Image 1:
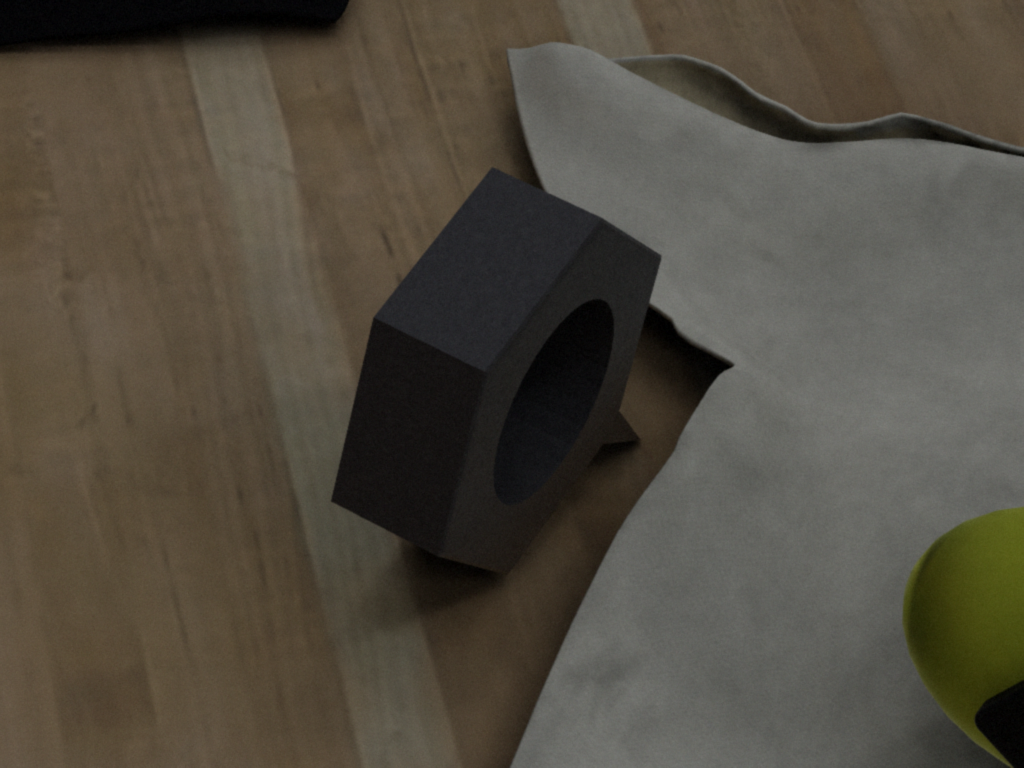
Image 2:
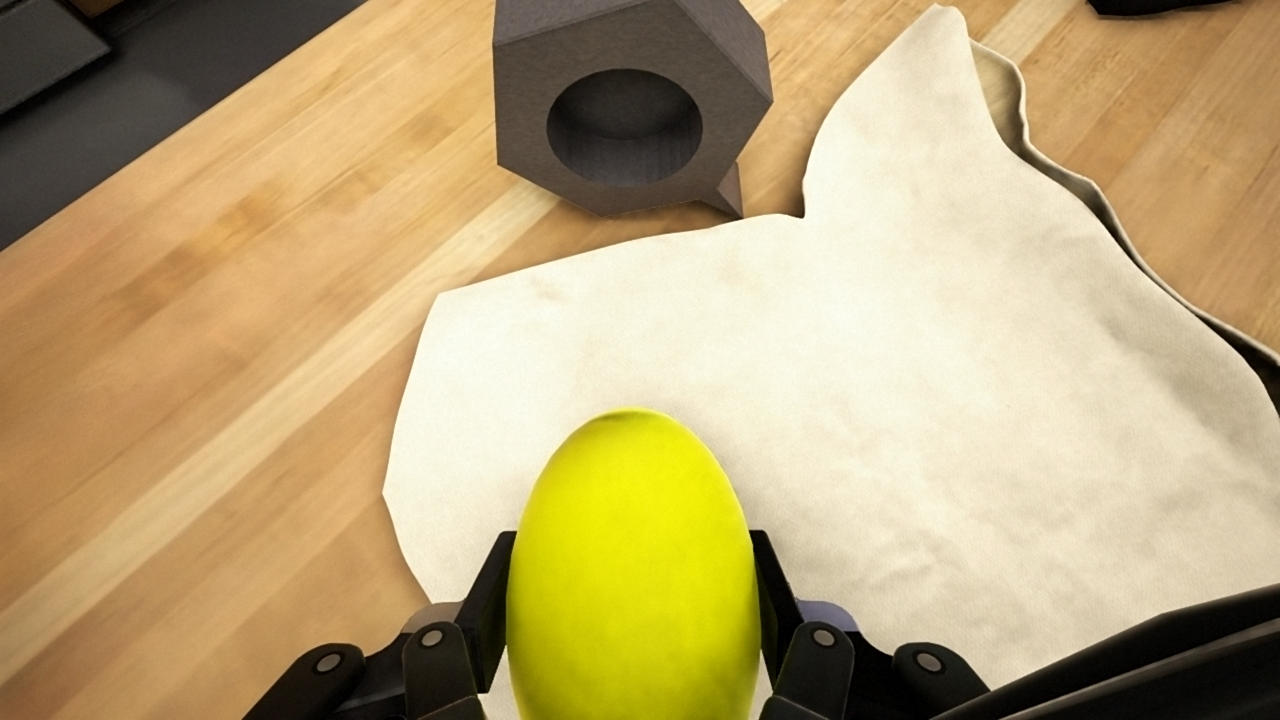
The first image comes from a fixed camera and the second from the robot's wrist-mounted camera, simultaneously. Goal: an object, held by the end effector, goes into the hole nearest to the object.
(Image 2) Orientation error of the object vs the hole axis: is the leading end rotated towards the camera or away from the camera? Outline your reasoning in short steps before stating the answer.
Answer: Leading end at [630, 409]
50 mm back along its center line: [633, 573]
If it were straight, that would be at [633, 571]
The difference has a component of 2.0 px towards the camera
At about 0.46 px/mm, that's 2.0 / 0.46 = 4.3 mm
Its back end leans asin(4.3 / 50) = 5° that way, so its leading end points away from the camera
=> Away
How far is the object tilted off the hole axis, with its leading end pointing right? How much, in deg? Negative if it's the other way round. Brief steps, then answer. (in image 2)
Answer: Leading end at [630, 409]
50 mm back along its center line: [633, 573]
If it were straight, that would be at [633, 571]
The difference has a component of 0.1 px right
At about 3.33 px/mm, that's 0.1 / 3.33 = 0.0 mm
Its back end leans asin(0.0 / 50) = 0° that way
=> 0
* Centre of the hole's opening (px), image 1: [554, 402]
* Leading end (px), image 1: [912, 577]
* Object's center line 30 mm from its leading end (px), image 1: [1014, 620]
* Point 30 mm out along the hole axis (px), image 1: [647, 447]
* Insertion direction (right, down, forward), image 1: [-0.84, -0.41, 0.35]
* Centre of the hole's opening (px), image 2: [625, 136]
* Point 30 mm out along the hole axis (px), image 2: [626, 200]
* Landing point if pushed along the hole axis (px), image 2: [625, 137]
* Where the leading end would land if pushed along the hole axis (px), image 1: [554, 402]
